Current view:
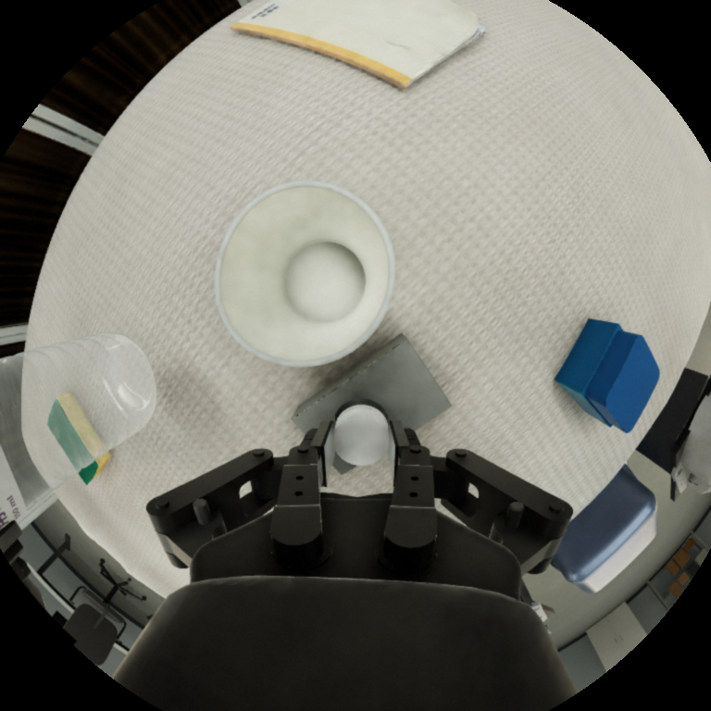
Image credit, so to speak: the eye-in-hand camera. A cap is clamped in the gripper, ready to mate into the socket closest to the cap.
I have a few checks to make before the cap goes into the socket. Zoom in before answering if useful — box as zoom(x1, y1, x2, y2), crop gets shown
zoom(290, 370, 410, 490)
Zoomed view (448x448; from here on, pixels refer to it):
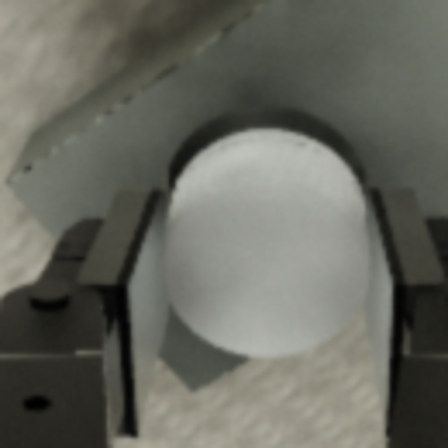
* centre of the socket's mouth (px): x=265, y=201
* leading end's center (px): x=267, y=220
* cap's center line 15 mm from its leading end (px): x=265, y=264
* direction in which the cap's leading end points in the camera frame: [0.04, -0.19, 0.98]
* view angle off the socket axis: 26°
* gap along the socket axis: 7.0 mm
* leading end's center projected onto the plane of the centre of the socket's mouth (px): x=267, y=201

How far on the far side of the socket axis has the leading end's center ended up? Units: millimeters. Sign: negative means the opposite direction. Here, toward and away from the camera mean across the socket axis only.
-0.1

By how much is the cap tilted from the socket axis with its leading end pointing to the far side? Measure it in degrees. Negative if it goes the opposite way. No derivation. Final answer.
2
